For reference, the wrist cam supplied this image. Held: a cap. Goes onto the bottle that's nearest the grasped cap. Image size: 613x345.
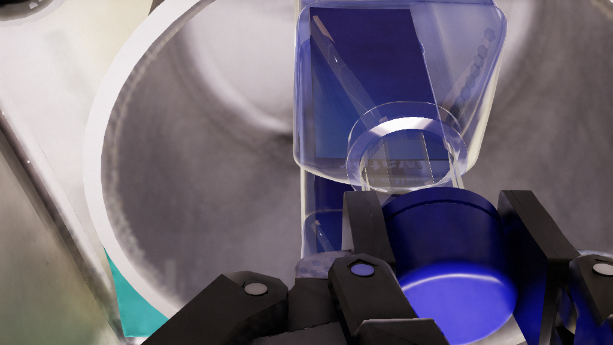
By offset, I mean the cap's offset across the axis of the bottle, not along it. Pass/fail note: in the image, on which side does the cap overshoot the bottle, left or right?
Right
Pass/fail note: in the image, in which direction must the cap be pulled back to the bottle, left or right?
Left
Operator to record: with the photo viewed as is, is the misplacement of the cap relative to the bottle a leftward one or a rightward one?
Rightward
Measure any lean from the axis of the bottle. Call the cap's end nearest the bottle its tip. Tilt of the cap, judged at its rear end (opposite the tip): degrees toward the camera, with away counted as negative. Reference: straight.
-2°
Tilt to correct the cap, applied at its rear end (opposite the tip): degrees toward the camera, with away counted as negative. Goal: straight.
2°
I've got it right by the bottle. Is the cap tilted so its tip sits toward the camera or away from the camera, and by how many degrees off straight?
Tip toward the camera, 2°
